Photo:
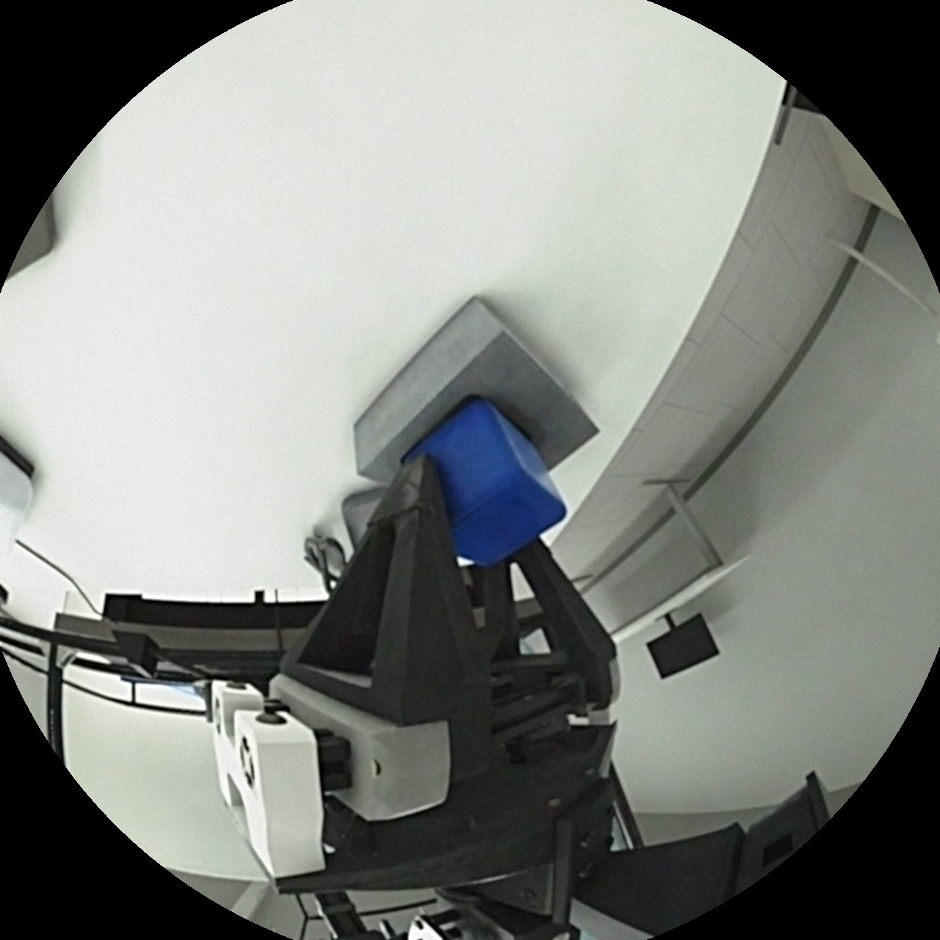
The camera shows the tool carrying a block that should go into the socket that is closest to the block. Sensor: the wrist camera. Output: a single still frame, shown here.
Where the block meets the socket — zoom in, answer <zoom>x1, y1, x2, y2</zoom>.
<zoom>330, 330, 610, 610</zoom>
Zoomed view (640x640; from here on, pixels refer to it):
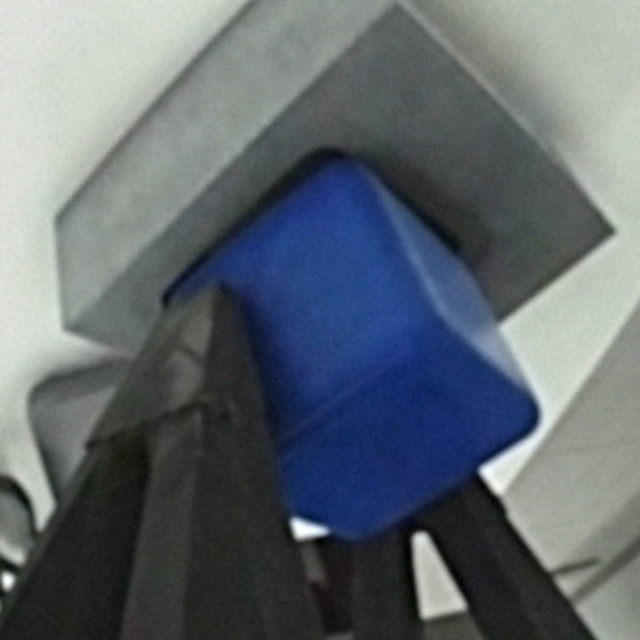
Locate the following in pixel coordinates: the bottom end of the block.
[317, 275]
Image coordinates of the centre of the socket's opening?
[317, 273]
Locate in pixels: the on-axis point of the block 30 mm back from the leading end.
[371, 413]
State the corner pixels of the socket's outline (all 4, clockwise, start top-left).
[150, 304], [323, 137], [470, 245], [313, 373]
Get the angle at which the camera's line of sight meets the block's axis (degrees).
48°
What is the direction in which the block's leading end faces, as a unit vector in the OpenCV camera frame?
[-0.27, -0.73, 0.63]
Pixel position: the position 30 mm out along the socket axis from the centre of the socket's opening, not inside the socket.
[372, 411]
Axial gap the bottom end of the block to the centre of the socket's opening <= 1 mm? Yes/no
yes
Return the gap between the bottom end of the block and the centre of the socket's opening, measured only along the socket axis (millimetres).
0.7 mm
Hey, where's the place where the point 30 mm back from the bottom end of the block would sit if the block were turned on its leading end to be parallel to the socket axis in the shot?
[372, 414]
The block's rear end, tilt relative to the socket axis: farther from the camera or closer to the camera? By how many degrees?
closer, 1°
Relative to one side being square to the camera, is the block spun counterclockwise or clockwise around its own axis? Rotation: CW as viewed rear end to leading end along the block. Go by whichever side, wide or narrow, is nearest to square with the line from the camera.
counterclockwise
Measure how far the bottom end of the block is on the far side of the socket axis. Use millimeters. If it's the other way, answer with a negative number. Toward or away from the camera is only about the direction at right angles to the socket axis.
-0.3
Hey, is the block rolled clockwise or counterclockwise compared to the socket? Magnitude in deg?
clockwise, 6°
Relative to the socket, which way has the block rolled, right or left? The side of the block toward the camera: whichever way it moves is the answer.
right
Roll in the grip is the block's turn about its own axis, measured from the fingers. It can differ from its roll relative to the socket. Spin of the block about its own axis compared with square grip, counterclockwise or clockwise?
clockwise
